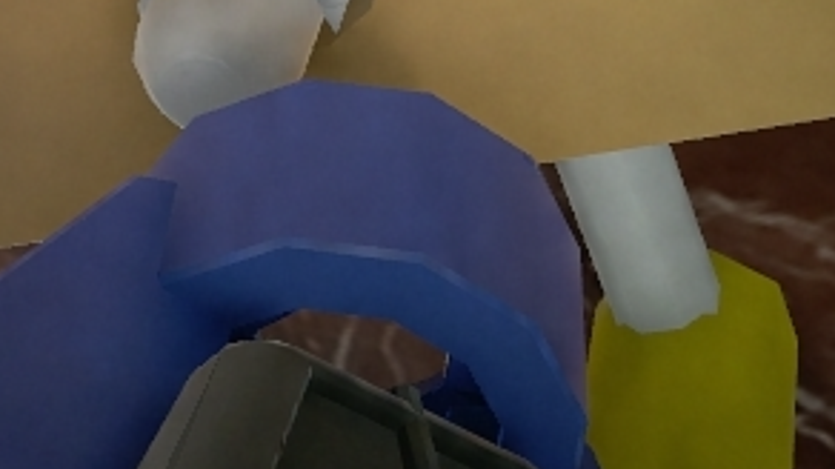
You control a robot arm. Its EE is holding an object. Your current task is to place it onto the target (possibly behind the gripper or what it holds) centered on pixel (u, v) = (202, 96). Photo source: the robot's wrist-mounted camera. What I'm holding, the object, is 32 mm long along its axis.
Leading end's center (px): (347, 262)
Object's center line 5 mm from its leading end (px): (340, 330)
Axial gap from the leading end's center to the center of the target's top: 11.3 mm
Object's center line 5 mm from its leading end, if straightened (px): (325, 332)
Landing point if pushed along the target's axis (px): (389, 122)

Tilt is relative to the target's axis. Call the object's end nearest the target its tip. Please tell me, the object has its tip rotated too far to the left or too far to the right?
Too far to the left.

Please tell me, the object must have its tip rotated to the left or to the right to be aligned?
To the right.

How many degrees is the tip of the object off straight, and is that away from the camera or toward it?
4°, away from the camera

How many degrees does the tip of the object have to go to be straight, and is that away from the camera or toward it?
4°, toward the camera

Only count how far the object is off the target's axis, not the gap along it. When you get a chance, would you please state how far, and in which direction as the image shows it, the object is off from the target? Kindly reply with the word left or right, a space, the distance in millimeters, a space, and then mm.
right 9.6 mm

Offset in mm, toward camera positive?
2.7 mm

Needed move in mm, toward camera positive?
-2.7 mm
